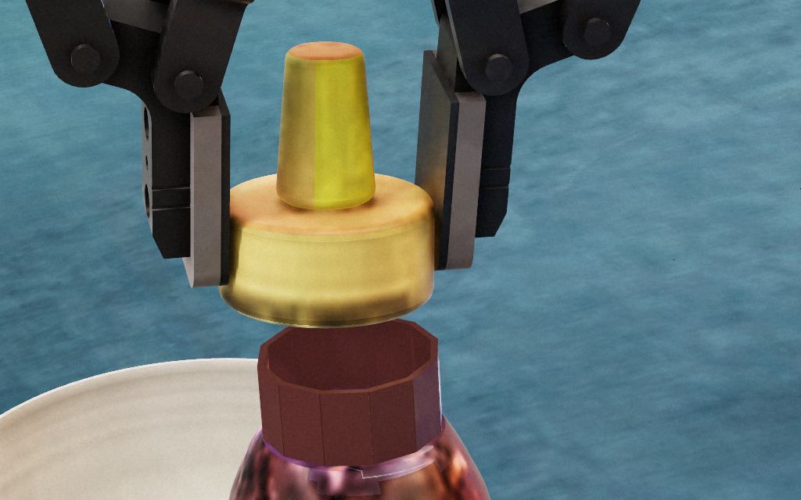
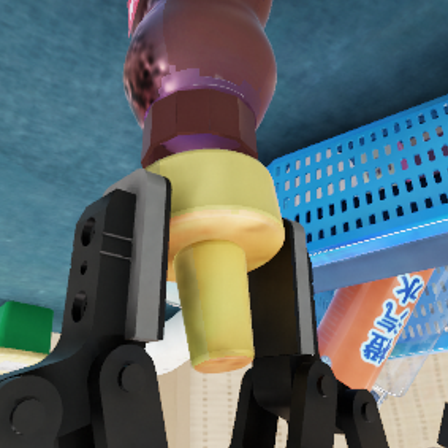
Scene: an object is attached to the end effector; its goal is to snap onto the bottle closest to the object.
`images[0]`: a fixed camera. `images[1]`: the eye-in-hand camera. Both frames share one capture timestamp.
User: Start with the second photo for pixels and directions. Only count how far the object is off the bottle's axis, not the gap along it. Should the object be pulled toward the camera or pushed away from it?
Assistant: pushed

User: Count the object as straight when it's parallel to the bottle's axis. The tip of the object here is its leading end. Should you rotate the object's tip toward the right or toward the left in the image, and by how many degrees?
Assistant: Toward the right, 6°
